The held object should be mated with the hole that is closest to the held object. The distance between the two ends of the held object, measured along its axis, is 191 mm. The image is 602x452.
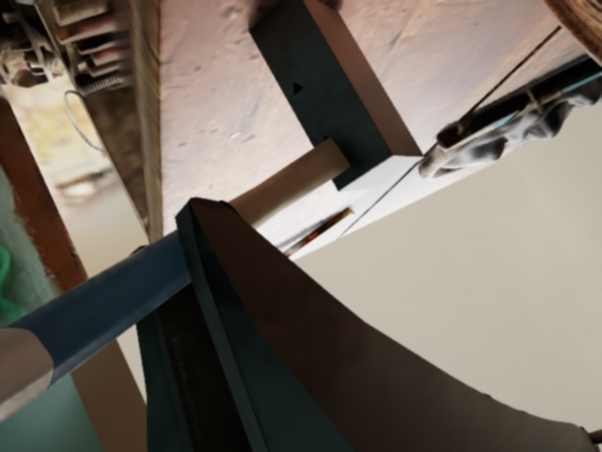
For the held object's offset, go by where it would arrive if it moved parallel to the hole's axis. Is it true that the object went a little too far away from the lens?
No
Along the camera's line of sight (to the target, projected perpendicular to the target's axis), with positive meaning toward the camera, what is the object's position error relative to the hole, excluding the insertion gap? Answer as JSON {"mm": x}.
{"mm": 4}
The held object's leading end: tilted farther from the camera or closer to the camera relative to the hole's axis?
farther
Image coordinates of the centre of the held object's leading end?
(340, 151)
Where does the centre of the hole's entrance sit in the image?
(332, 150)
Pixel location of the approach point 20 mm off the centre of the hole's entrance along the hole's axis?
(307, 149)
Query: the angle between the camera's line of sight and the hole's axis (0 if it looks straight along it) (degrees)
25 degrees
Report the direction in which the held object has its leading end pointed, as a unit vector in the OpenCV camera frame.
[0.34, -0.30, 0.89]
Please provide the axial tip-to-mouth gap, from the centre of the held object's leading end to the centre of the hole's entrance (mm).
2 mm
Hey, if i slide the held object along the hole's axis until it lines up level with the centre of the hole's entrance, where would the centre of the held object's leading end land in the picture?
(342, 152)
